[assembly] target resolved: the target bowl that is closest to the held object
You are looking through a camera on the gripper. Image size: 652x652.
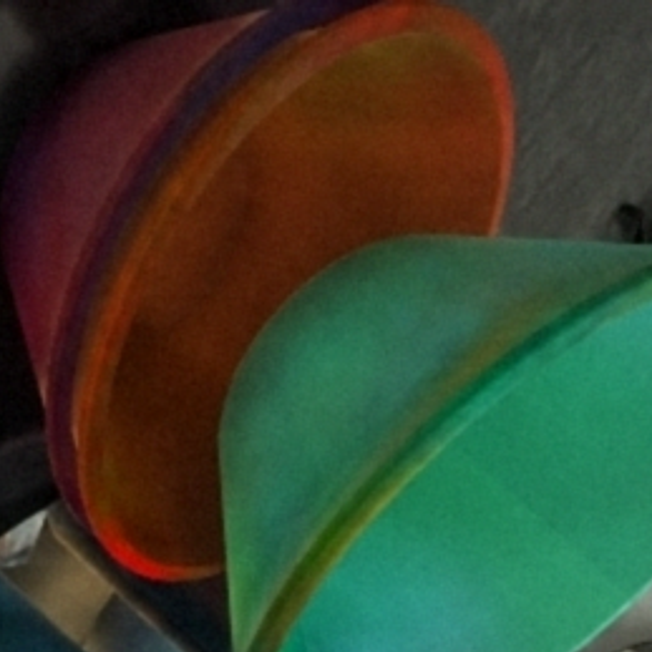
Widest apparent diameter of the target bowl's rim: 595 px
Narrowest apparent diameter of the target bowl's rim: 288 px
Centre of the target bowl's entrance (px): (323, 345)
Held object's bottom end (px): (353, 381)
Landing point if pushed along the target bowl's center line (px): (316, 355)
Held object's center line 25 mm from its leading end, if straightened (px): (449, 450)

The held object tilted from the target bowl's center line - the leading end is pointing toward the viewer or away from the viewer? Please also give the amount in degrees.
Away, 11 deg

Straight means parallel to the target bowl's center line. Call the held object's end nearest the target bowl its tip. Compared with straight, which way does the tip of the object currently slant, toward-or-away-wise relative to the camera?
Away from the camera

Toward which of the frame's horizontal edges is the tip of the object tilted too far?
Toward the top edge

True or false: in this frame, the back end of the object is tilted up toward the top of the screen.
False
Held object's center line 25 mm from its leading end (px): (427, 460)
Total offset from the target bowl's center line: 2.4 mm
